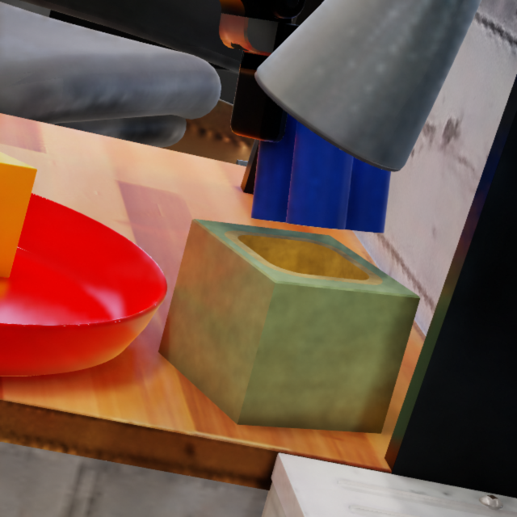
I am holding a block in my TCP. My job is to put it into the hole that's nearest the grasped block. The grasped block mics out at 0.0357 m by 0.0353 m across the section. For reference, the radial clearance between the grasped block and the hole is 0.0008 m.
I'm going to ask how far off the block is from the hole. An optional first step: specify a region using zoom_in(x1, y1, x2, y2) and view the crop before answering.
zoom_in(170, 100, 440, 370)
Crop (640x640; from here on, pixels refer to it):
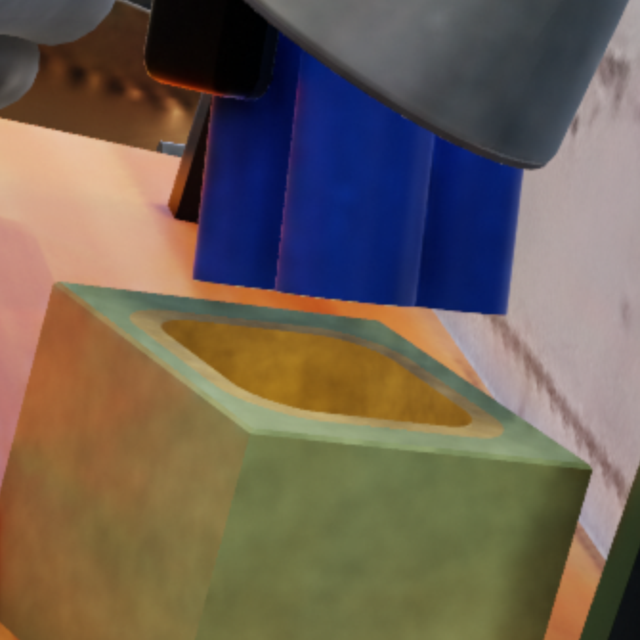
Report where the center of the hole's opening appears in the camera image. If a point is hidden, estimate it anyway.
(316, 372)
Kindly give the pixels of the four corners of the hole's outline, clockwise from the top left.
(139, 313), (364, 340), (496, 431), (263, 406)
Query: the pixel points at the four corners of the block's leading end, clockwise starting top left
(166, 277), (359, 294), (532, 319), (337, 301)
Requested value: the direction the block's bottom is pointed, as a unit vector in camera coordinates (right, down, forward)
[-0.11, 0.99, 0.04]
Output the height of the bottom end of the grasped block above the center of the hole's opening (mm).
11.6 mm
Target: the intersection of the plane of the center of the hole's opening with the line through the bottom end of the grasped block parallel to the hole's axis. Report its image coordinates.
(327, 378)
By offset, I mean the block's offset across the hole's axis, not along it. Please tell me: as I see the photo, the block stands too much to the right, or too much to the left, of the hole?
Too much to the right
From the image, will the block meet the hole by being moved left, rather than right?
Yes
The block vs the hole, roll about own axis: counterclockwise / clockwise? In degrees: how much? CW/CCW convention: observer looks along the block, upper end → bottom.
counterclockwise, 9.7°
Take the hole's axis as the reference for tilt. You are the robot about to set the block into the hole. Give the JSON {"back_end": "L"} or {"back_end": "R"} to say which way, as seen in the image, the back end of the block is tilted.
{"back_end": "L"}
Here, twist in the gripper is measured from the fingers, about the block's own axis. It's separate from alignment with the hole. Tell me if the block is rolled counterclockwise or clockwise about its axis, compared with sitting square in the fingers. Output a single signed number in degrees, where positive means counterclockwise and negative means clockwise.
4.9
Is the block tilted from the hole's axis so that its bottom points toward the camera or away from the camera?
toward
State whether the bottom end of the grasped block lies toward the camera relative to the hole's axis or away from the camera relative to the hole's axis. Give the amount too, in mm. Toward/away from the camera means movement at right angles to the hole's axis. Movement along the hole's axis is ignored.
toward, 1.6 mm
